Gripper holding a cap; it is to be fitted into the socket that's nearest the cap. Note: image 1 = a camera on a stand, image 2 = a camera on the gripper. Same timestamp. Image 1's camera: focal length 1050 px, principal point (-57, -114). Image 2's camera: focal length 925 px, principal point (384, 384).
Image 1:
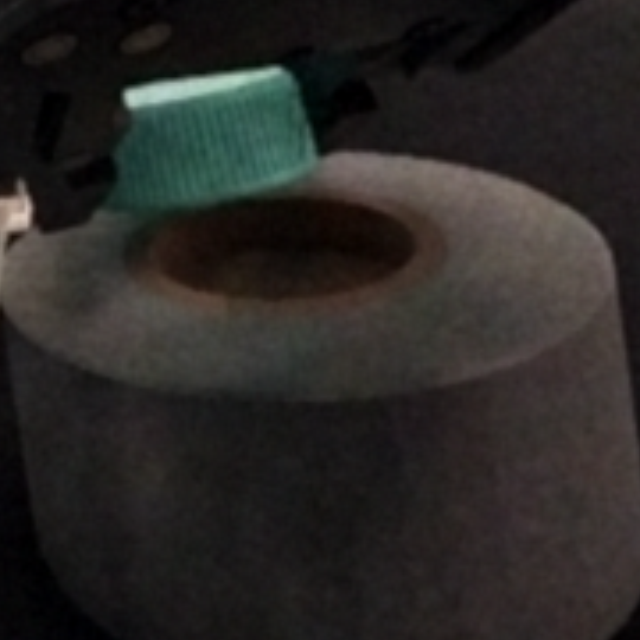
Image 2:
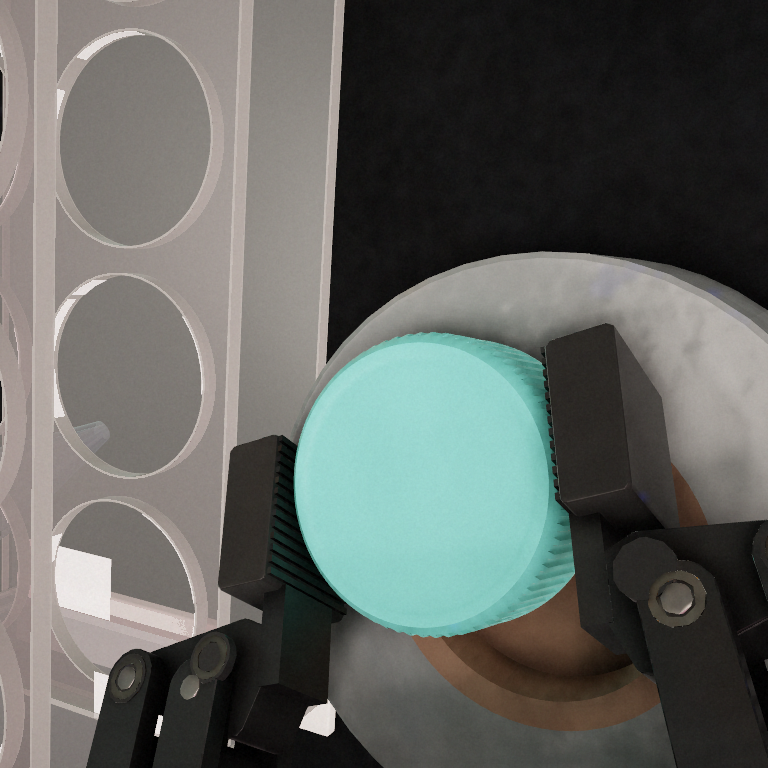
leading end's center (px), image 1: (199, 181)
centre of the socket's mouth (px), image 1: (278, 242)
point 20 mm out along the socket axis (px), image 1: (256, 98)
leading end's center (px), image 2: (464, 480)
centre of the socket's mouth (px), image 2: (538, 565)
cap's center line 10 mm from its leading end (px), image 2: (428, 482)
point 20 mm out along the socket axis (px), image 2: (484, 618)
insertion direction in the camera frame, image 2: [0.43, -0.10, 0.90]
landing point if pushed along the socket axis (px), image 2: (480, 471)
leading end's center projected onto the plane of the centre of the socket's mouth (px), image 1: (205, 220)

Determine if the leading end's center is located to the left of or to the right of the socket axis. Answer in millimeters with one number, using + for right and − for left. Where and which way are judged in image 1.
-9.5

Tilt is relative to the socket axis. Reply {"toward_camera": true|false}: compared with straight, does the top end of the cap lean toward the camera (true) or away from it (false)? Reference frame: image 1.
{"toward_camera": false}

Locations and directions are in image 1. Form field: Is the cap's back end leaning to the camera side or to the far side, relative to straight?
The back end leans 9° to the far side.

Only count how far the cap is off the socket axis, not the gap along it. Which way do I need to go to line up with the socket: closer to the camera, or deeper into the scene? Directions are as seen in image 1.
Closer to the camera.

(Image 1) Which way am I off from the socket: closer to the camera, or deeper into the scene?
Deeper into the scene.
